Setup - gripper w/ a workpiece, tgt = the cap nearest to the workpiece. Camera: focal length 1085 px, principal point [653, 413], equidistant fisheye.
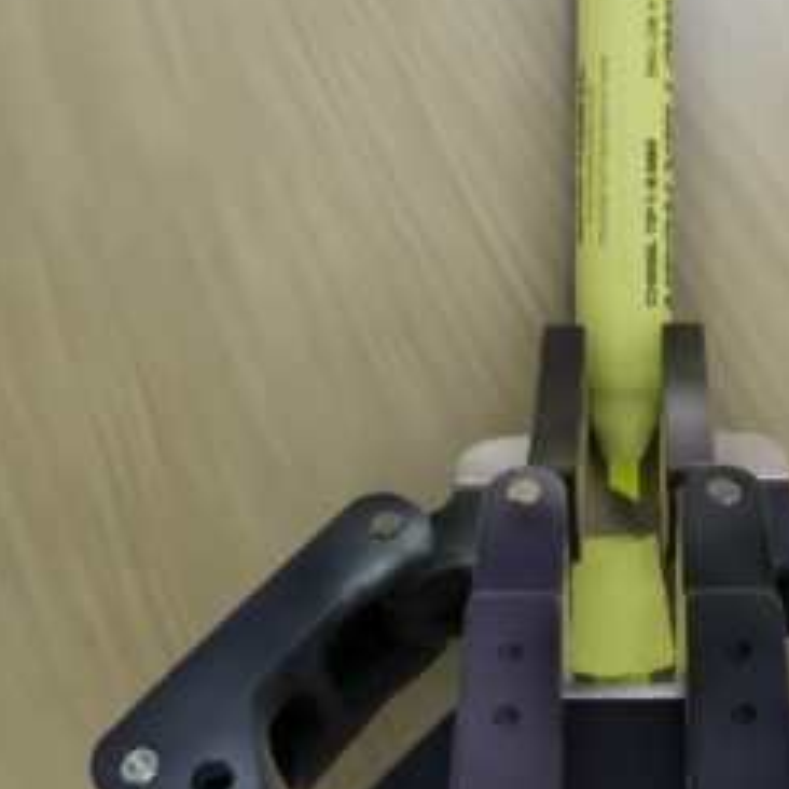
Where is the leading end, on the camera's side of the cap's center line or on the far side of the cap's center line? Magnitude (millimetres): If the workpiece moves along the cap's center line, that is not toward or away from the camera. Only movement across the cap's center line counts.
Hard to tell from this view: somewhere between 5 mm to the camera's side and 22 mm to the far side. I'd look again from closer, or from another side.
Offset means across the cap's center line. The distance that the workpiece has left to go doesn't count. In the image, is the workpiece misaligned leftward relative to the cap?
No
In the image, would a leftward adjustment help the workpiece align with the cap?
Yes
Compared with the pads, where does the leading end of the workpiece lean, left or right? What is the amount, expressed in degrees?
0°
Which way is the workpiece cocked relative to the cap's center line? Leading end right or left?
left
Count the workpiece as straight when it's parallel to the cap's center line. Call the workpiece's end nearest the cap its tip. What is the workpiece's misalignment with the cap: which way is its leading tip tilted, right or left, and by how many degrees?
Left, 3 degrees
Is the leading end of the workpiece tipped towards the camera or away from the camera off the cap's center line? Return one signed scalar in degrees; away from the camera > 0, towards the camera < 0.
4
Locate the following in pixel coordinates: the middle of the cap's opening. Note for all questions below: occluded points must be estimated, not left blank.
[614, 539]
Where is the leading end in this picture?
[628, 499]
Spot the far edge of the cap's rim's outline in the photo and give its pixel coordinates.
[614, 536]
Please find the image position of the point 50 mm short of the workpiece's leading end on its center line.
[629, 216]
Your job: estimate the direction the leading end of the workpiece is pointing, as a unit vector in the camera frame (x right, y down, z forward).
[0.00, 1.00, 0.04]
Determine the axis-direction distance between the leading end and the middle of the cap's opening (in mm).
7 mm
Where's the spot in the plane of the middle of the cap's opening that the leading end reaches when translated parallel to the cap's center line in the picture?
[631, 537]
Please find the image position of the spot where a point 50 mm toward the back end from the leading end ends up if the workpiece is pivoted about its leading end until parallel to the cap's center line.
[613, 220]
